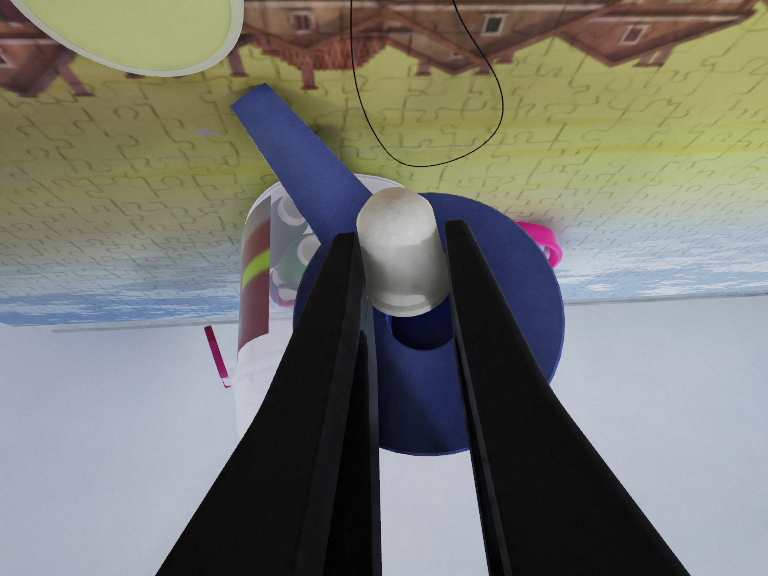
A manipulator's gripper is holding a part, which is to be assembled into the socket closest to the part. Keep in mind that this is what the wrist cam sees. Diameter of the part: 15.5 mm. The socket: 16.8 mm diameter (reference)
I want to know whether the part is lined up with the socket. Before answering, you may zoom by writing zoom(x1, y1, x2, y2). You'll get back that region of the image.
zoom(320, 160, 590, 430)
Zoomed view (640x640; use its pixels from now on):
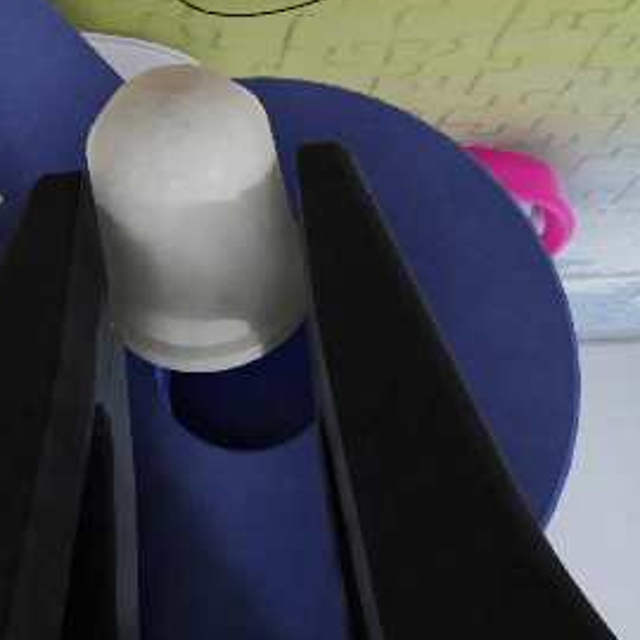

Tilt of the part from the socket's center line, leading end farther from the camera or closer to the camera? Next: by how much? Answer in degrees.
Closer, 19°

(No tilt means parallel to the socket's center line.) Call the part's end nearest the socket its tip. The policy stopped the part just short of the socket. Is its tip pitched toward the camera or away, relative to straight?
Its tip is pitched toward the camera.

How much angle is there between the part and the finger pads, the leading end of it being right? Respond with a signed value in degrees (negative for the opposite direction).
2
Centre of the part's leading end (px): [208, 283]
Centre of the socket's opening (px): [245, 361]
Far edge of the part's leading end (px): [191, 206]
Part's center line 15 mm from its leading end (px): [175, 138]
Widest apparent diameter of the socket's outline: 183 px
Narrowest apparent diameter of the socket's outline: 175 px
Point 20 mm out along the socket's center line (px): [232, 293]
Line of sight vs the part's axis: 39°
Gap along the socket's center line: 23.4 mm
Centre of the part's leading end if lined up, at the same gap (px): [229, 279]
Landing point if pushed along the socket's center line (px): [228, 364]
